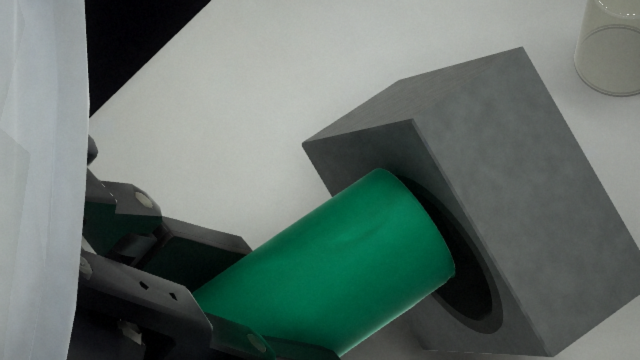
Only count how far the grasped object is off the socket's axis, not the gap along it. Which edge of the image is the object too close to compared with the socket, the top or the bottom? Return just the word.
top

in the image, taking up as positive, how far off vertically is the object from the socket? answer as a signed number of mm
+9 mm

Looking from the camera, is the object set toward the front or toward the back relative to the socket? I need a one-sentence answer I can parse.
It is set toward the front.

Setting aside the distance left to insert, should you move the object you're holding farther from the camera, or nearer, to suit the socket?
Farther

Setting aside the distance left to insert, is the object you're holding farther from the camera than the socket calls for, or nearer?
Nearer

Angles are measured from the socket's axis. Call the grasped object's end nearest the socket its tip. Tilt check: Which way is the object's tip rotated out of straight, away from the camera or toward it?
The tip is rotated 7.7° toward the camera.

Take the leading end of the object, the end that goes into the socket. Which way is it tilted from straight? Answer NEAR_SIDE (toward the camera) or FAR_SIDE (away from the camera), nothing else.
NEAR_SIDE
